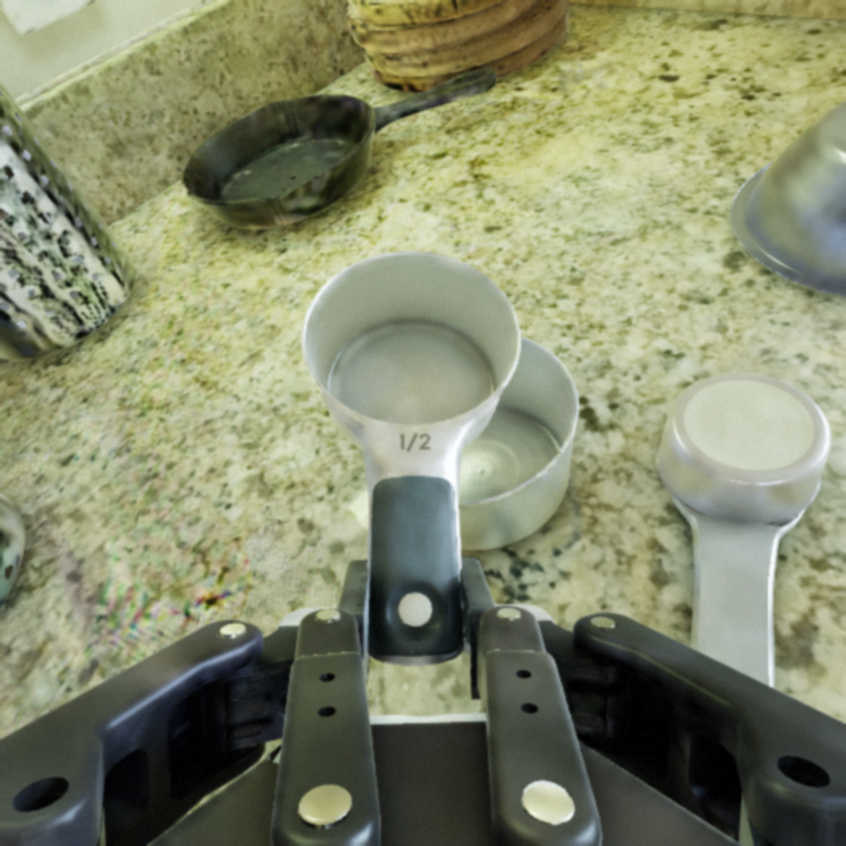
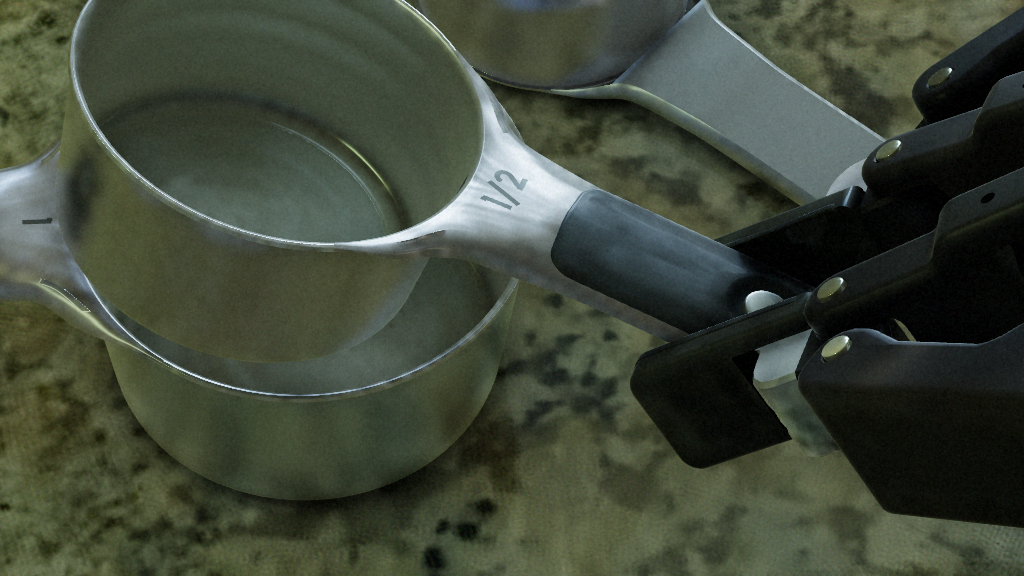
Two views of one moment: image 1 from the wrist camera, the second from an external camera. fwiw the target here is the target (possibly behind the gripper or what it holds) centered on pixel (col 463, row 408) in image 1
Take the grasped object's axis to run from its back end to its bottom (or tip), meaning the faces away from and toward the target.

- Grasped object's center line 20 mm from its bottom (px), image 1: [411, 356]
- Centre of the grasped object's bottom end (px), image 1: [411, 386]
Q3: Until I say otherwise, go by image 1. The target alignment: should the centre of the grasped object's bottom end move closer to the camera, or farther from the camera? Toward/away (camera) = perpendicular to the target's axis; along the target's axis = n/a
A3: Closer
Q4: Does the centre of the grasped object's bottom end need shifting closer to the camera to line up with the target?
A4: Yes
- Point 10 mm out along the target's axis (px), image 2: [301, 167]
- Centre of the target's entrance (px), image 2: [303, 199]
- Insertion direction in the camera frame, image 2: [-0.04, 0.56, 0.83]
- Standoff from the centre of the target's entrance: 11.9 mm
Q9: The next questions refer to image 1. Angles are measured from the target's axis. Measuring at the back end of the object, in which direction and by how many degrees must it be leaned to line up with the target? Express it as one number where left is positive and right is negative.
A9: +11.4°
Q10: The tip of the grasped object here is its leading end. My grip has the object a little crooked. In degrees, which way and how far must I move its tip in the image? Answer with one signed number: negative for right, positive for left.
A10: -11.4°
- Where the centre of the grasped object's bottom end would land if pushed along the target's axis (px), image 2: [239, 265]
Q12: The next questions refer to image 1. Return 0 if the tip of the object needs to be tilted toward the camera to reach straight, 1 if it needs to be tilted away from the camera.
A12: 0
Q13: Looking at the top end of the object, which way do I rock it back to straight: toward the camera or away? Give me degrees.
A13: Away from the camera, 13.3°
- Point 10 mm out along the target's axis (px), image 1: [458, 391]
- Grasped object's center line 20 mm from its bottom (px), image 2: [263, 148]
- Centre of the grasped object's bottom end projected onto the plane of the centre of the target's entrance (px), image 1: [418, 406]
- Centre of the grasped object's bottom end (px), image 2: [237, 227]
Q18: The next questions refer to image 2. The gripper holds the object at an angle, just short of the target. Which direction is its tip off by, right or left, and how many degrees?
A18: Left, 15.6 degrees
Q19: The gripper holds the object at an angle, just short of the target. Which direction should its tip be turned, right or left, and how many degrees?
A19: Right, 15.6 degrees
